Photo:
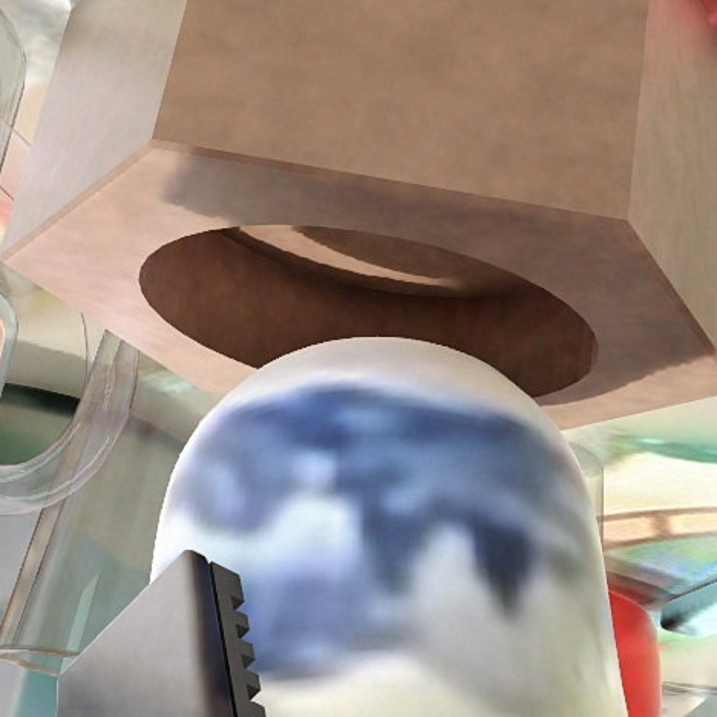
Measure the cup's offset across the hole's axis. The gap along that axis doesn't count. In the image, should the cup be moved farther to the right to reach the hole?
No

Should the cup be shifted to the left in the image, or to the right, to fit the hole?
It should be shifted to the left.

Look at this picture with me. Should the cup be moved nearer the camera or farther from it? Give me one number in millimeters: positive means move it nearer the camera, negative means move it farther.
+13.7 mm

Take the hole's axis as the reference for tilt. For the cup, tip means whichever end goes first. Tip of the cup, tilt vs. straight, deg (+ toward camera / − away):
-17°

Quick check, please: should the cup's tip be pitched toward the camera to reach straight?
Yes

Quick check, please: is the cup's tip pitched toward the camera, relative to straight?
No

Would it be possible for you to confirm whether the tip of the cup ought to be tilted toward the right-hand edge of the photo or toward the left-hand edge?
It ought to be tilted toward the right-hand edge.
